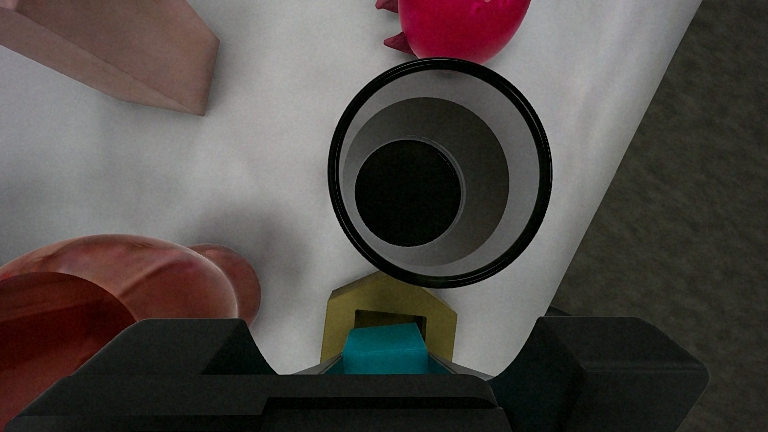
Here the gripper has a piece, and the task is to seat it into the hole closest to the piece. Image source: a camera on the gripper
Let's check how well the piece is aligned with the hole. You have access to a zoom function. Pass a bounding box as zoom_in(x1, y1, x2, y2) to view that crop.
zoom_in(300, 240, 470, 410)
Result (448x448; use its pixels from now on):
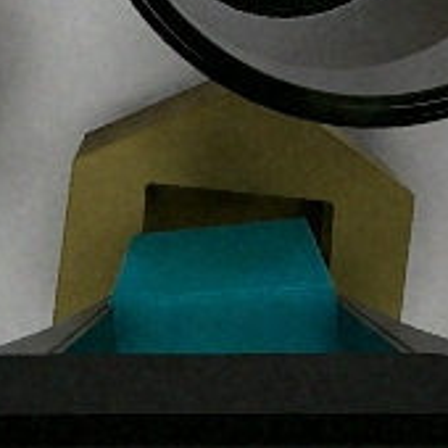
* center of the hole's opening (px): (234, 279)
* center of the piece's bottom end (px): (229, 305)
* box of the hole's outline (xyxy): [125, 182, 342, 375]
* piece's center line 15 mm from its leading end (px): (232, 336)
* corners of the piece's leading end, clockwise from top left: (131, 232), (313, 214), (328, 379), (142, 399)
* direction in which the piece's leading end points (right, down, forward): [-0.04, 0.08, 1.00]
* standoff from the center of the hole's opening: 3.4 mm
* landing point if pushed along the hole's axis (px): (228, 298)
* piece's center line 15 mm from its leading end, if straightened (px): (234, 341)
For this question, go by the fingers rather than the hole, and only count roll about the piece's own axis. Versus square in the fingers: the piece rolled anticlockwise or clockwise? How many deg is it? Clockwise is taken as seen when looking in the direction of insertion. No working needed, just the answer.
anticlockwise, 5°
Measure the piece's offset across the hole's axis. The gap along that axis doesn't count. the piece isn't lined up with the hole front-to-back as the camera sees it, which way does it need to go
forward, toward the camera
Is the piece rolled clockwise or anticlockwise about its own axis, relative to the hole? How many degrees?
anticlockwise, 12°
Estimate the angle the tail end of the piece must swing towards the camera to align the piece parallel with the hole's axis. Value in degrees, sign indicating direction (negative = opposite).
-4
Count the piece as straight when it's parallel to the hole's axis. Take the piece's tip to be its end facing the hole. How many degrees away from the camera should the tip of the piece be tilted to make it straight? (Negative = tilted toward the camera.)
-4°
